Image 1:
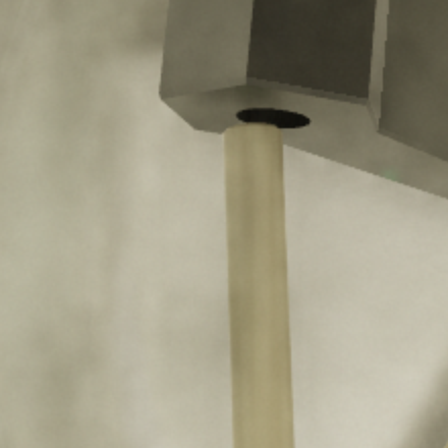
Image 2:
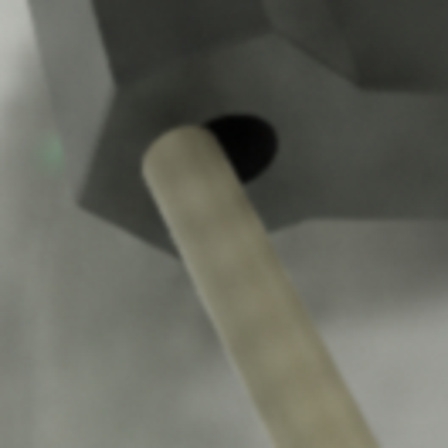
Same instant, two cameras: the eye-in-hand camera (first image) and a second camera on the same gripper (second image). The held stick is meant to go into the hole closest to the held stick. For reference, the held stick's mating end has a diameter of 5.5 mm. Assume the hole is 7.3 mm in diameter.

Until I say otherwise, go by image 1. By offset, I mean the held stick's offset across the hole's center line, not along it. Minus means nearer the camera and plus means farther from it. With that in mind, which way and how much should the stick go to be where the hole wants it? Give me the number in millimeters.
+5 mm

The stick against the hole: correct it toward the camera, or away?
away

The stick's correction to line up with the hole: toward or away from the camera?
Away

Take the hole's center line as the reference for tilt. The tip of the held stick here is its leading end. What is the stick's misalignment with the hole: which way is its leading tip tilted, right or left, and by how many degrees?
Left, 7 degrees

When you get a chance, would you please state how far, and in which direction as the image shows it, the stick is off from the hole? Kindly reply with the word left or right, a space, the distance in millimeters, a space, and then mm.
left 2 mm

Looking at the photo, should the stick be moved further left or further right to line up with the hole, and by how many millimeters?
Further right, 2 mm
